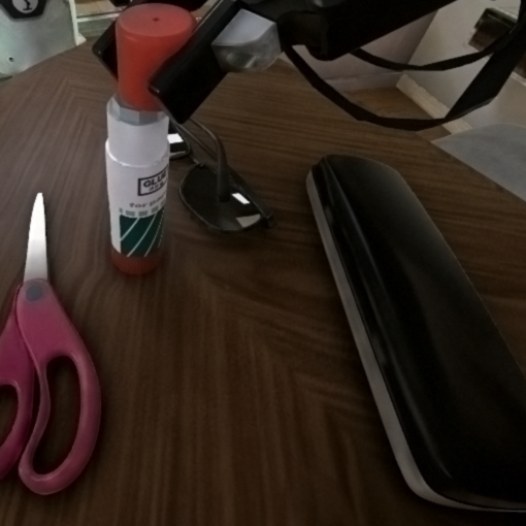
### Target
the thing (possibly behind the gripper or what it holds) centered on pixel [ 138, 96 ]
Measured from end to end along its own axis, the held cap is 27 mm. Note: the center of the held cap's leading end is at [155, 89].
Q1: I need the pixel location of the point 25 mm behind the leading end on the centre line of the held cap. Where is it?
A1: [156, 23]
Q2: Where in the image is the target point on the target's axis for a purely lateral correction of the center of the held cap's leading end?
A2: [138, 88]
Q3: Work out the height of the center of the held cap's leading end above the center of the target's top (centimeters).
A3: 0.34 cm
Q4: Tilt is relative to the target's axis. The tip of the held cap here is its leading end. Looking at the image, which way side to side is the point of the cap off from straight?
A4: Right
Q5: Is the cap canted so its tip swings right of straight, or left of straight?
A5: Right
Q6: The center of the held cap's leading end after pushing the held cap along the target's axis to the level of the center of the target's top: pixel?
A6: [155, 97]
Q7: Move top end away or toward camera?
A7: away
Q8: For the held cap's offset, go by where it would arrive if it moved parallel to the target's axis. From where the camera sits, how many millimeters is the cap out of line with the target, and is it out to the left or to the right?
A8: 6.3 mm, to the right
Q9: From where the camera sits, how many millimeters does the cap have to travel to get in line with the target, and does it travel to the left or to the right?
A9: 6.3 mm, to the left
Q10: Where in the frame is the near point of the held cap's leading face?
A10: [155, 112]
